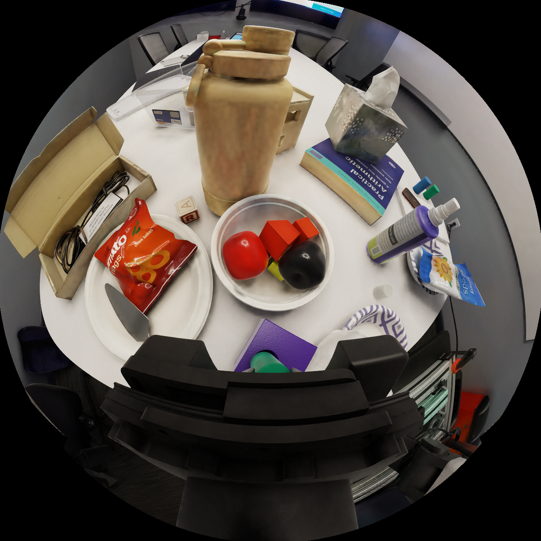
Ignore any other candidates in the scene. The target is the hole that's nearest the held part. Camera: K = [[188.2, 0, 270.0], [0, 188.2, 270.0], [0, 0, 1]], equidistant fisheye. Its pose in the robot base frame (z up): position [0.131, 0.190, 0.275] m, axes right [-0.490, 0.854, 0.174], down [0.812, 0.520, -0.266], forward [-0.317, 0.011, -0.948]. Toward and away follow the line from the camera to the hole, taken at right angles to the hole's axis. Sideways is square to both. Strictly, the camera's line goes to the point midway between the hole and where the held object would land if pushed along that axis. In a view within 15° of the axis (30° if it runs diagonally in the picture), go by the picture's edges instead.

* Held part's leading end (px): [263, 364]
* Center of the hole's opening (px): [265, 362]
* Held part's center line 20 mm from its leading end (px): [266, 368]
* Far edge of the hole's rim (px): [272, 372]
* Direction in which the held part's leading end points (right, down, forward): [-0.18, 0.26, 0.95]
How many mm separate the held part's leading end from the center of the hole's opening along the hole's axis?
Hard to tell at this size: probably 0 to 10 mm. A closer look would help.
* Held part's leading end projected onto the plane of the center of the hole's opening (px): [263, 364]
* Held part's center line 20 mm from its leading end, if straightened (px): [266, 368]
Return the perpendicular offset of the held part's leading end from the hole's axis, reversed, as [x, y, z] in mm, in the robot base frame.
[-2.9, 1.7, 0.0]
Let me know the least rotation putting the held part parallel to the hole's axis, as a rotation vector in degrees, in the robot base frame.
[1, 0, 0]
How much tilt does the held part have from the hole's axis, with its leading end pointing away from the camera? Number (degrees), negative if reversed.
-1
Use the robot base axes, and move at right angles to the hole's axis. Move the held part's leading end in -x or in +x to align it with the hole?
-x
